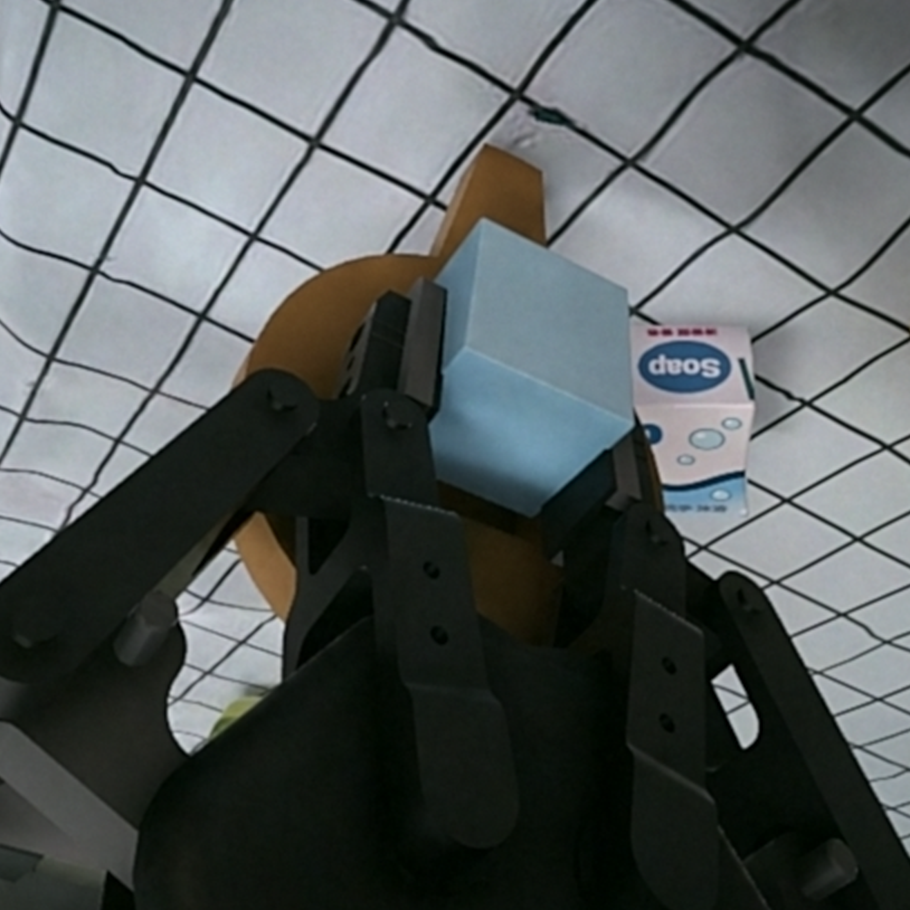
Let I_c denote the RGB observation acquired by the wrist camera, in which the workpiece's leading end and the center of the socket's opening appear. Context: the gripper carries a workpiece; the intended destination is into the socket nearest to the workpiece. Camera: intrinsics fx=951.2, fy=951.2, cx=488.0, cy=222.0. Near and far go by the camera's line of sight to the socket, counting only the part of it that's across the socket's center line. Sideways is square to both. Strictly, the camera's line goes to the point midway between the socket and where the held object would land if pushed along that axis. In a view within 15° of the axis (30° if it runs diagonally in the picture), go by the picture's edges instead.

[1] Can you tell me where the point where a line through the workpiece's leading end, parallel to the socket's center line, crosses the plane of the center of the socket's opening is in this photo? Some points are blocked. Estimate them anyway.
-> (457, 423)
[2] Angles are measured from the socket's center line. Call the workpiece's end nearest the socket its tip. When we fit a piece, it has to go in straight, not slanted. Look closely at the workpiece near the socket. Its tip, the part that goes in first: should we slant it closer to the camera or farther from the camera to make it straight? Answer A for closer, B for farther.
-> B
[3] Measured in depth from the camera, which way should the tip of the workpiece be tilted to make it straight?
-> Away from the camera
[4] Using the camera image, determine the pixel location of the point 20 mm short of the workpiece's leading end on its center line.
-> (513, 361)
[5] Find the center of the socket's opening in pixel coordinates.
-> (472, 437)
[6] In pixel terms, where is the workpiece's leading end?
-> (464, 415)
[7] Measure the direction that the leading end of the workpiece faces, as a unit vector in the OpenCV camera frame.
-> [-0.50, 0.65, 0.58]
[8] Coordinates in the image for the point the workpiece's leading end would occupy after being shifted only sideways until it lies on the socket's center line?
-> (480, 429)
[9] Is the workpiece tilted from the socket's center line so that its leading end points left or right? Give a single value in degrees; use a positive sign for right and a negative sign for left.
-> 0
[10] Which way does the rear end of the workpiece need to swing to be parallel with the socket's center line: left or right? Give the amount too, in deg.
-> 0 degrees
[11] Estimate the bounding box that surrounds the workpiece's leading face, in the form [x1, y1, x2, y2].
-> [374, 320, 539, 519]
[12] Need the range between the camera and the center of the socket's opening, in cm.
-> 20.5 cm
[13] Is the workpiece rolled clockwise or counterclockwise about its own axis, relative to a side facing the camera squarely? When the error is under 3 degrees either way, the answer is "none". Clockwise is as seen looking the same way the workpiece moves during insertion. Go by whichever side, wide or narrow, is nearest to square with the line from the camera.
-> Counterclockwise
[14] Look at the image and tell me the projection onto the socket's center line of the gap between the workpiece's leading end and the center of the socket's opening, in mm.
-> 3.3
